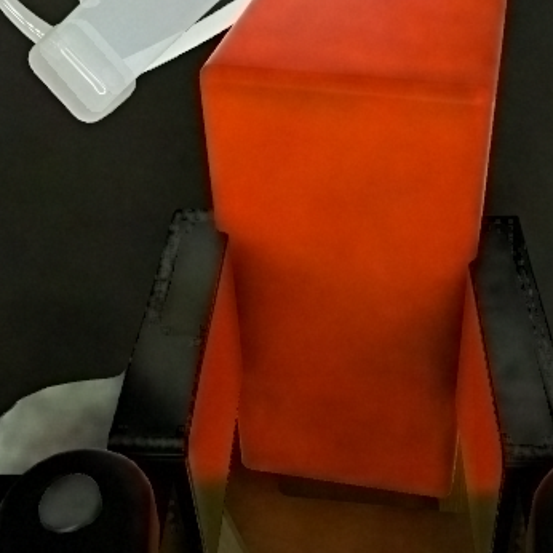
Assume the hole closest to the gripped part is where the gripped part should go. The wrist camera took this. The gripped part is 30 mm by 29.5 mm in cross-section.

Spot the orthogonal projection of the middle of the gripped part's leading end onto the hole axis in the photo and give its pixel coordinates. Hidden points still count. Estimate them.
[386, 411]

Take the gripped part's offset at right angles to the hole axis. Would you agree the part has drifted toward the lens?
Yes

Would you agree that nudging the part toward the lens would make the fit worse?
Yes

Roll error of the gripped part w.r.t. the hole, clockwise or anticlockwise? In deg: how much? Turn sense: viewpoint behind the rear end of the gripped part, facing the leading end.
10° clockwise

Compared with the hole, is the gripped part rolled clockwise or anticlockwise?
clockwise

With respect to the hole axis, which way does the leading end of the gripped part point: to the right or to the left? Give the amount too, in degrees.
7° right

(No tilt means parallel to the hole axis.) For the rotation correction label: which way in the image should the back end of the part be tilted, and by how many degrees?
Right, 7°

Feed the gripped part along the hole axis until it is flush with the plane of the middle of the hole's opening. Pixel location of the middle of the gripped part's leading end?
[359, 421]

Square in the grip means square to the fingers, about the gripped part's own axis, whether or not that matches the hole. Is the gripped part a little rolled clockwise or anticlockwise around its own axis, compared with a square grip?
clockwise

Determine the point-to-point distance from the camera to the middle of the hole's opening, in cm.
14.1 cm

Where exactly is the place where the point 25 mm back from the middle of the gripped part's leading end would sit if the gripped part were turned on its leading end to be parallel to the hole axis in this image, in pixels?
[387, 282]

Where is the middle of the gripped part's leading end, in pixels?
[362, 409]

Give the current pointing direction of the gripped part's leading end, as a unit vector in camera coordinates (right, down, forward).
[0.01, 0.79, 0.61]

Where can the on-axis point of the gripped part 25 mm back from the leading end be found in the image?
[363, 279]

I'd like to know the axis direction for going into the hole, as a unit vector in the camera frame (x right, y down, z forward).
[-0.12, 0.78, 0.62]

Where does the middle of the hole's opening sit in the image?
[384, 422]
